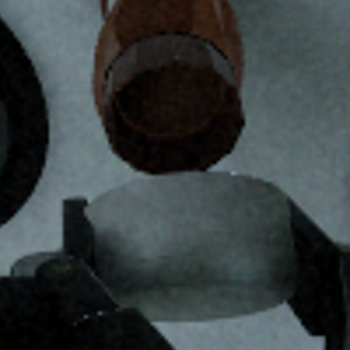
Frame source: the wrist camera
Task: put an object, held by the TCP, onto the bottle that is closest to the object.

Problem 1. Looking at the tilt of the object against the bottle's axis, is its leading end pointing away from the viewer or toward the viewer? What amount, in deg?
Toward, 27°
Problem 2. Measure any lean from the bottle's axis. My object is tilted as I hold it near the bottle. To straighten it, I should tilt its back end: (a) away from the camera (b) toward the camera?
b
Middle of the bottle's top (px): [173, 123]
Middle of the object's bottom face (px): [182, 212]
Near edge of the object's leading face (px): [176, 171]
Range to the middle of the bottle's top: 19.3 cm
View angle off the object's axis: 70°
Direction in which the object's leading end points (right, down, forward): [-0.02, -0.84, 0.53]
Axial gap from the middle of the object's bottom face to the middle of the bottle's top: 44.0 mm
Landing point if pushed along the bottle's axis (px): [171, 122]
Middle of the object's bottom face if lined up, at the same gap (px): [185, 213]
